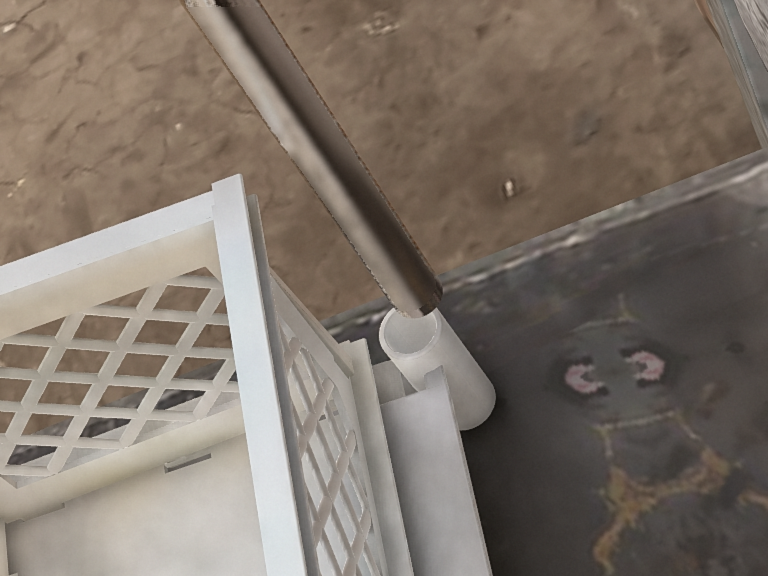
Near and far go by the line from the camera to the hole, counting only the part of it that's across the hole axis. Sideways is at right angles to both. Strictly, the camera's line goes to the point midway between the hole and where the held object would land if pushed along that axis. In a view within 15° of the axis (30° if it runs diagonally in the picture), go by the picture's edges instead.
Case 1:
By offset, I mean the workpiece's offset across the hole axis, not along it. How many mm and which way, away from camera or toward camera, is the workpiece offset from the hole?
4.8 mm toward the camera.
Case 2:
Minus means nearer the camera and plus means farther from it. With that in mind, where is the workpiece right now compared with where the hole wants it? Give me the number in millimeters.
-4.8 mm
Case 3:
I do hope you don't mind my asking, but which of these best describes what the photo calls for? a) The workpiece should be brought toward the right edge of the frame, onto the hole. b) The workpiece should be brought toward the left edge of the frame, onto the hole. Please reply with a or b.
b
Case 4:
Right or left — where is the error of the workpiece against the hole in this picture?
Right
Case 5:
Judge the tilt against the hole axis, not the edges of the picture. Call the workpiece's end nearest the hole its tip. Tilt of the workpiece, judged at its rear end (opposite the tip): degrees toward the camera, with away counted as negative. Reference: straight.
2°
